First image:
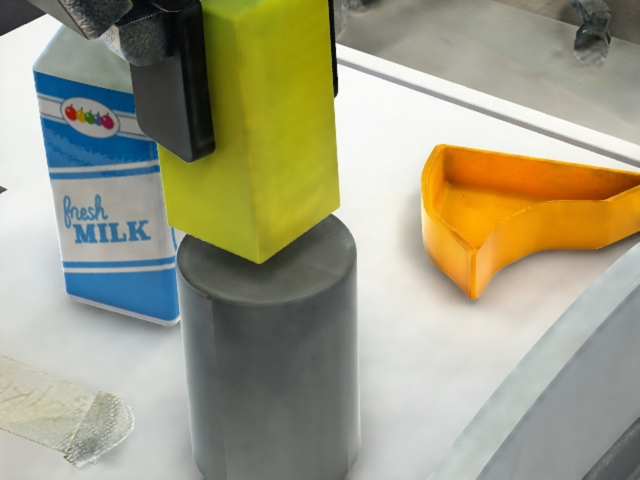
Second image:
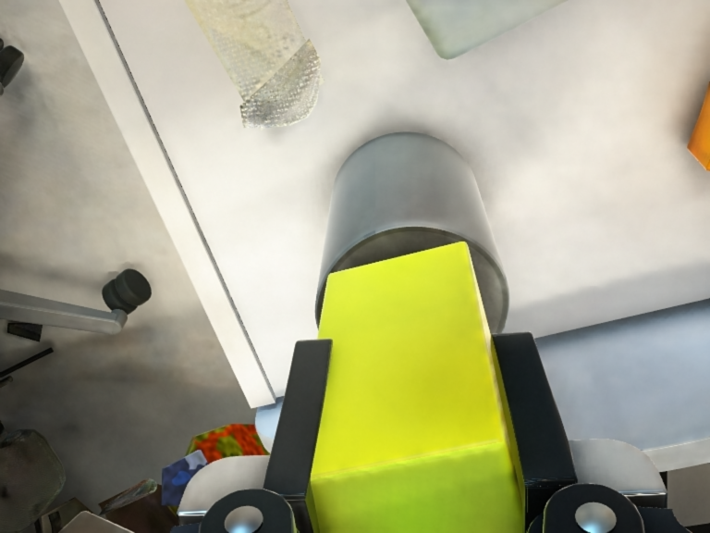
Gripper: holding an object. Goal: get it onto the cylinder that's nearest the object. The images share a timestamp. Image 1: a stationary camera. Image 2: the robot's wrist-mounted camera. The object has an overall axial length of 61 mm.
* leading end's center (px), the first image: x=254, y=217
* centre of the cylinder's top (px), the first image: x=264, y=250
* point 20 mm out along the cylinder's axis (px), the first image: x=260, y=178
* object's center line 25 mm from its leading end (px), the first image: x=245, y=124
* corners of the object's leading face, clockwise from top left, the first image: x=166, y=226, x=249, y=171, x=342, y=207, x=260, y=266
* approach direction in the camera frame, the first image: [0.03, 0.83, 0.56]
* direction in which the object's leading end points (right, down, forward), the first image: [0.06, 0.83, 0.55]
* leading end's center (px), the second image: x=413, y=315
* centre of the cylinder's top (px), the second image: x=411, y=310
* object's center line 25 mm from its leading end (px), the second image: x=416, y=385
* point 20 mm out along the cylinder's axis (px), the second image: x=415, y=363
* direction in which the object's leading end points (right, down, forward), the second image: [0.05, -0.46, 0.89]
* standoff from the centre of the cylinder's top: 8 mm
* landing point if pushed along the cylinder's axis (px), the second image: x=412, y=296
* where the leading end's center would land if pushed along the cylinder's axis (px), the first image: x=256, y=243
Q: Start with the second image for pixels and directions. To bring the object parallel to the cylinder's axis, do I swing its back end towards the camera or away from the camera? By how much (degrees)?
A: 1 deg away
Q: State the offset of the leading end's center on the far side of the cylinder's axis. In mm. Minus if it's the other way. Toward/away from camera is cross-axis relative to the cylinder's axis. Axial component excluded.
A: -4
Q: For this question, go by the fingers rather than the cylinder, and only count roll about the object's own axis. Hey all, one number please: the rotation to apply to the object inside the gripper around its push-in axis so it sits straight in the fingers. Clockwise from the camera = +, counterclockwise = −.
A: 11°
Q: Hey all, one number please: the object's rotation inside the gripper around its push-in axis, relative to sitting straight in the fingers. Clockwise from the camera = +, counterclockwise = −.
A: -11°
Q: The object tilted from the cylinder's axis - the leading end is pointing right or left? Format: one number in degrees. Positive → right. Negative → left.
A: 1
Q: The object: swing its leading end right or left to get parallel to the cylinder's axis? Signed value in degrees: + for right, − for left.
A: -1
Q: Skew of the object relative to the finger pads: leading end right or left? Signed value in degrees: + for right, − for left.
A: 0
